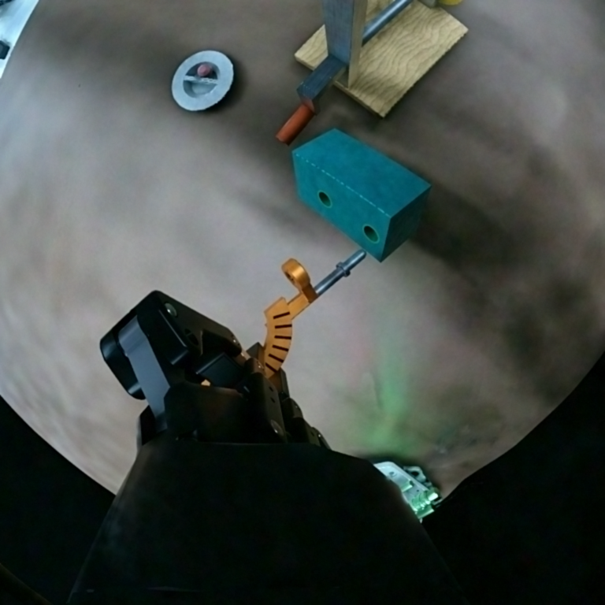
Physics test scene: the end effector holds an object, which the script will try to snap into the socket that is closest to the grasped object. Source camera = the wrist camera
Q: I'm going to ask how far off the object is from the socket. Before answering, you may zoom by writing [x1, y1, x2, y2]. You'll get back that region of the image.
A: [320, 190, 420, 290]
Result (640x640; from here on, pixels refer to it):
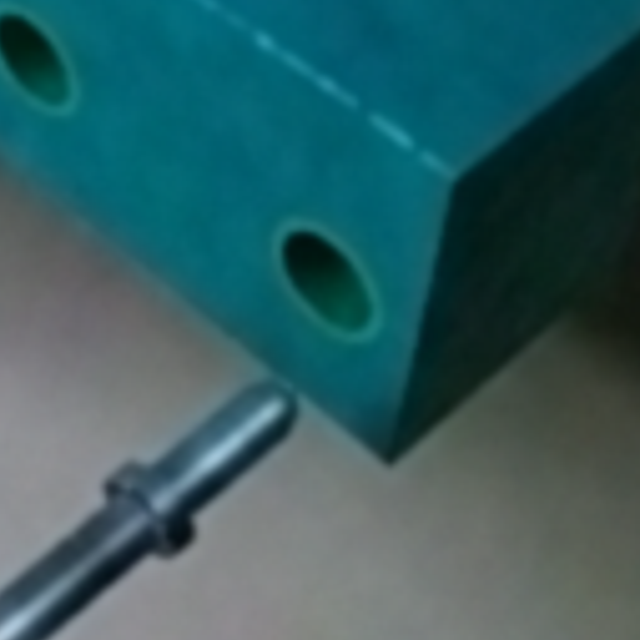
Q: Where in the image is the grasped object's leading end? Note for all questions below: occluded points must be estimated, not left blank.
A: (284,396)
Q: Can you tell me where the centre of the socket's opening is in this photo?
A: (326,281)
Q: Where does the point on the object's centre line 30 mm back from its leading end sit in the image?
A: (80,567)
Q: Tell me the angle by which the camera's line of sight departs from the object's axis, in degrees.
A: 66°
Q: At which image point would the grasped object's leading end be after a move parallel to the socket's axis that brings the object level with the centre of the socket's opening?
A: (357,335)
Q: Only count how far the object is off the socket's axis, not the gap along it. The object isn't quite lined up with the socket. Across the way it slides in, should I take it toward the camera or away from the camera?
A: toward
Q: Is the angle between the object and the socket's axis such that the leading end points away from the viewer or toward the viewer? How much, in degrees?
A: toward, 3°
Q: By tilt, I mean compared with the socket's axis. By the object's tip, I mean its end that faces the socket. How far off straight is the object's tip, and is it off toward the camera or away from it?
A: 3°, toward the camera
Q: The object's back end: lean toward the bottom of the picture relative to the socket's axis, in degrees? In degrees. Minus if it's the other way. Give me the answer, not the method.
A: 0
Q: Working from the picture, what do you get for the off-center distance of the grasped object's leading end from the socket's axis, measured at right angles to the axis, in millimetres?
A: 7 mm
